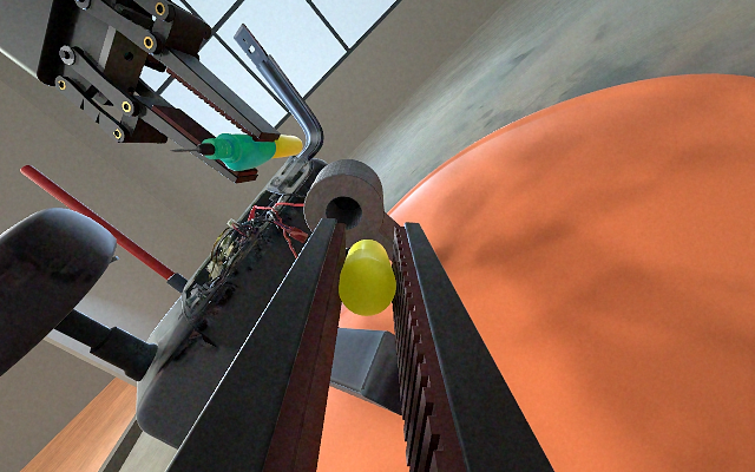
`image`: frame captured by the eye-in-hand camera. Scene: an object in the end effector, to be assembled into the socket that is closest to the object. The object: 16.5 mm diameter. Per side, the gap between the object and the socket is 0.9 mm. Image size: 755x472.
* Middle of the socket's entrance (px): (344, 213)
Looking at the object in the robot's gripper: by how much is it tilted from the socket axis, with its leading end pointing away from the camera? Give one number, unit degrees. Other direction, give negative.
+23.1
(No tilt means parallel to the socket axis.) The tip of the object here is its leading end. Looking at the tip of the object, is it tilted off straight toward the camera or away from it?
Away
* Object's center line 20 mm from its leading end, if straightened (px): (366, 289)
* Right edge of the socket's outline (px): (362, 216)
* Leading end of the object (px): (367, 259)
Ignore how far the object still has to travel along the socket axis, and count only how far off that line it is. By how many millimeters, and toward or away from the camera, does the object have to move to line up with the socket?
3.2 mm toward the camera.
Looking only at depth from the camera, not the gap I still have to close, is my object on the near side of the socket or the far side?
It's on the far side.
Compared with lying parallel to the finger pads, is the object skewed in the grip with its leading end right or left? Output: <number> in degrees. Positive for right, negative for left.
0.0
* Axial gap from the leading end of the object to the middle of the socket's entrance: 34.8 mm
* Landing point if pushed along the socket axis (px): (368, 222)
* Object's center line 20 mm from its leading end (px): (367, 268)
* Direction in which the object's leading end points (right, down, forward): [-0.03, -0.08, 1.00]
